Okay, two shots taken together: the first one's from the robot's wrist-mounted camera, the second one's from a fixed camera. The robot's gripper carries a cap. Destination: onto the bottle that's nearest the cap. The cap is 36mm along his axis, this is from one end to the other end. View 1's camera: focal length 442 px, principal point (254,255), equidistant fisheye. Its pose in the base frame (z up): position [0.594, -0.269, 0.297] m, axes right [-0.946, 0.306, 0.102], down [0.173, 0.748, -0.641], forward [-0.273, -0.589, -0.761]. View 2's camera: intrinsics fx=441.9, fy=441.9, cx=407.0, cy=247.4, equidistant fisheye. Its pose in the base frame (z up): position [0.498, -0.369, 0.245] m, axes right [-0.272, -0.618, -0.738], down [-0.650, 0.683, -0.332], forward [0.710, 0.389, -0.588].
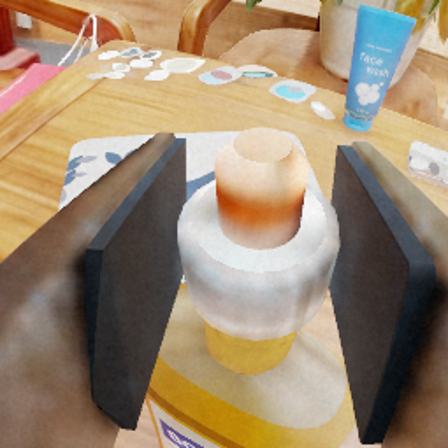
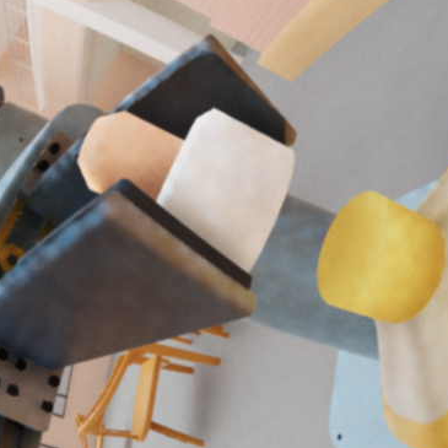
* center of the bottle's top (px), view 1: (254,306)
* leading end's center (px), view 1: (257,277)
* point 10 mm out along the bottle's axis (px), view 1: (258,283)
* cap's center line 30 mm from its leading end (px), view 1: (261,173)
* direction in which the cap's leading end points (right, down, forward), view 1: [-0.02, 0.62, 0.79]
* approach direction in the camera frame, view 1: [-0.10, 0.64, 0.76]
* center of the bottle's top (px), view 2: (349,247)
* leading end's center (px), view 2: (254,220)
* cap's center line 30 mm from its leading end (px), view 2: (116,154)
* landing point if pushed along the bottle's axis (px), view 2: (335,252)
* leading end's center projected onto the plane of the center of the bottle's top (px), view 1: (248,323)
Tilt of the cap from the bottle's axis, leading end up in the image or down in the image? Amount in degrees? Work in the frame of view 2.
down, 2°
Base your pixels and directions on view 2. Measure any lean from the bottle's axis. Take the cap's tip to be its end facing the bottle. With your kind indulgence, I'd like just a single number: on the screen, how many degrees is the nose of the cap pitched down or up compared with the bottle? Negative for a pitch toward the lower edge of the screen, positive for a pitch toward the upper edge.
-2°
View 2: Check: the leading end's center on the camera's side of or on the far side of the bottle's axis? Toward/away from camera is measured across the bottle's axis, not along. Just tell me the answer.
far side
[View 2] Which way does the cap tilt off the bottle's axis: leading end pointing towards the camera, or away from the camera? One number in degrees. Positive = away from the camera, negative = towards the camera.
-5
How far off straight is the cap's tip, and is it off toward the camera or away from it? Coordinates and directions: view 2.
5°, toward the camera
